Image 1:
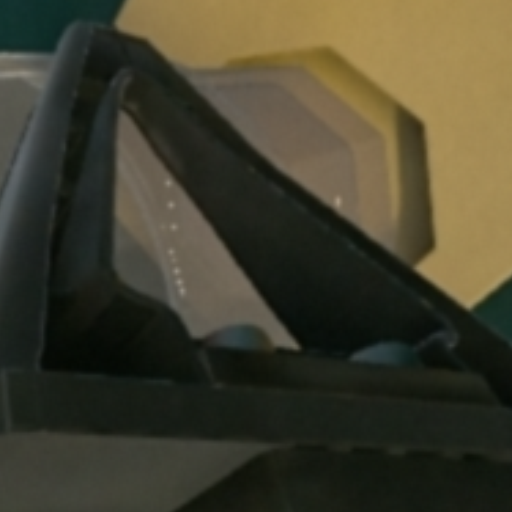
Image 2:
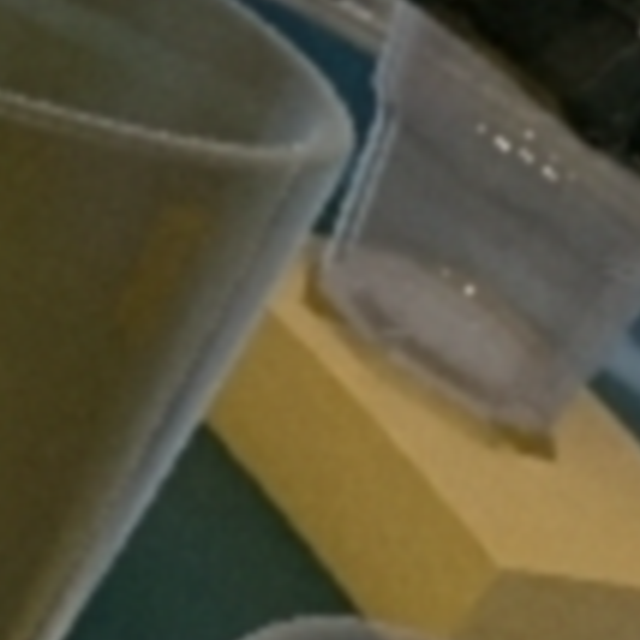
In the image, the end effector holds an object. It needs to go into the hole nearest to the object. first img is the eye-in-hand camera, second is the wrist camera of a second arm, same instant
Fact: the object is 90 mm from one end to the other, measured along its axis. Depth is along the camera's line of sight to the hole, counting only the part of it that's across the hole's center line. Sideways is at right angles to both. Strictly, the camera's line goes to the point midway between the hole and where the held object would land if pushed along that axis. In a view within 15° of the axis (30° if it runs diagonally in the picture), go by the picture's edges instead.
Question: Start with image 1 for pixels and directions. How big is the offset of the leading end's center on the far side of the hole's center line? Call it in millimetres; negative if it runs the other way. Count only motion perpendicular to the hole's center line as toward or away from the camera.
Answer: 4
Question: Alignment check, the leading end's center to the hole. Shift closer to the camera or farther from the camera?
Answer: Closer
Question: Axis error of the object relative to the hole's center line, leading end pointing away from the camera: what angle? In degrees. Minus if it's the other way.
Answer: -0.6
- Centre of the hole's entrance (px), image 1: [289, 184]
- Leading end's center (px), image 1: [270, 188]
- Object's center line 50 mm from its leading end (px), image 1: [146, 233]
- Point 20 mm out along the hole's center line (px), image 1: [247, 201]
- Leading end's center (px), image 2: [435, 342]
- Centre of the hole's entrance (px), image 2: [432, 357]
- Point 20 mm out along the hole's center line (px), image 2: [467, 295]
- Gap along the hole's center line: 3 mm
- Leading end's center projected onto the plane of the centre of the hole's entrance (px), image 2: [430, 351]
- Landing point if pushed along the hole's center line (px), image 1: [276, 186]
